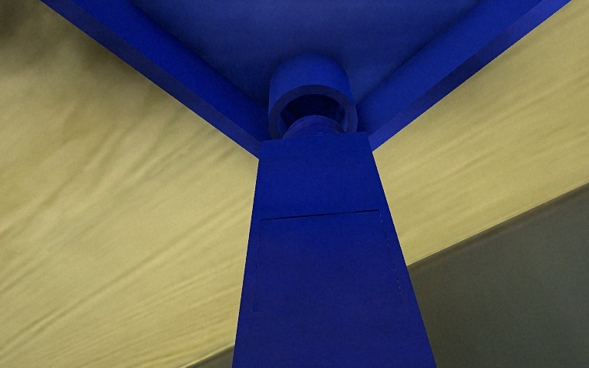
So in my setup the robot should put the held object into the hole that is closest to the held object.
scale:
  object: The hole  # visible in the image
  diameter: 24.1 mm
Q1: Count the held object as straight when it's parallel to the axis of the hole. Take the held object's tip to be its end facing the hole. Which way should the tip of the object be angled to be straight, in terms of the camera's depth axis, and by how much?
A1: Toward the camera, 7°
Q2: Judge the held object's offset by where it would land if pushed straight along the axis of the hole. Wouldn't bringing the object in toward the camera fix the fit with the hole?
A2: Yes
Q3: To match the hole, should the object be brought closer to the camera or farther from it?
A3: Closer
